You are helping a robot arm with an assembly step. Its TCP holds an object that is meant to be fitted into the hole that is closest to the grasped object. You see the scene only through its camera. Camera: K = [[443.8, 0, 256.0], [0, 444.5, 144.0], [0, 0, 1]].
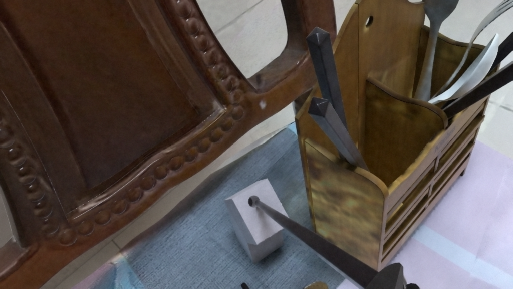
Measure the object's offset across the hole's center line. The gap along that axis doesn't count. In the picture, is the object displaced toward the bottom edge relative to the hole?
Yes
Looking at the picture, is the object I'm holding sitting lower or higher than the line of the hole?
lower
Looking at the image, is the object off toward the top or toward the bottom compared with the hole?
It's off toward the bottom of the image.
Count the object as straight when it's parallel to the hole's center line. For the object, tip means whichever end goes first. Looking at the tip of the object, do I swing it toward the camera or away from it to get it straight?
Toward
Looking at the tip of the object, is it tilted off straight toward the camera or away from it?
Away
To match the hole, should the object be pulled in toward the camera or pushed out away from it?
Pulled in
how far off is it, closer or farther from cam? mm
farther, 2 mm
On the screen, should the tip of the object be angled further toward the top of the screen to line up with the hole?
No
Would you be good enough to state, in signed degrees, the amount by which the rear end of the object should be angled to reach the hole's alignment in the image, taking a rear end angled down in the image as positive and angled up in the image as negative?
-8°
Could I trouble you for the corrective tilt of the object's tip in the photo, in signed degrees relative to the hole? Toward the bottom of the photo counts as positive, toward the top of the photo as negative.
+8°
